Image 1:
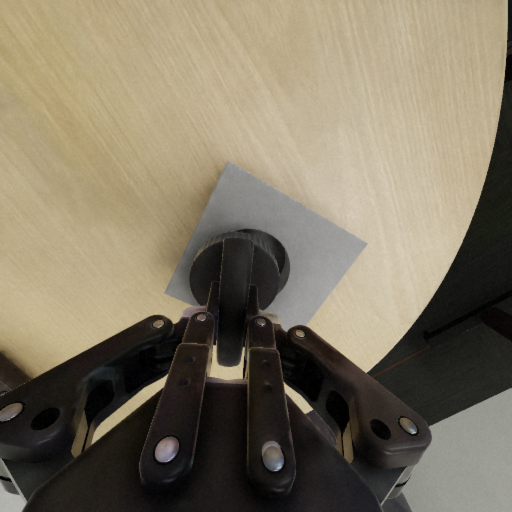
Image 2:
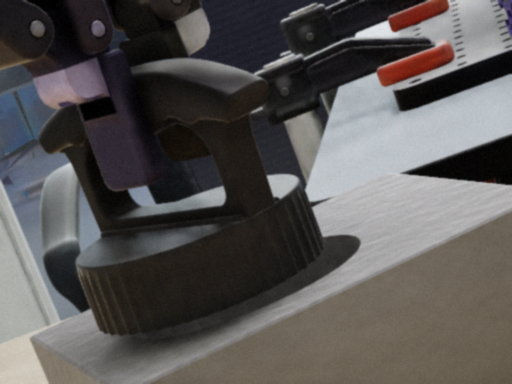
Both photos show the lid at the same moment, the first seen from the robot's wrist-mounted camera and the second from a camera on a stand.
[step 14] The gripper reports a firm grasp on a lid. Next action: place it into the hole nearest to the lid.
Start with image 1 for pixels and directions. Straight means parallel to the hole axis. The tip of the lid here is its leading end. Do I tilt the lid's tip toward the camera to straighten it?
No.
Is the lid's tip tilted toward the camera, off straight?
Yes.
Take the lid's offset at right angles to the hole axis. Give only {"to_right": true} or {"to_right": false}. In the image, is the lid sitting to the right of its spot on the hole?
{"to_right": false}
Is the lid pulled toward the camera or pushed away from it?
pulled
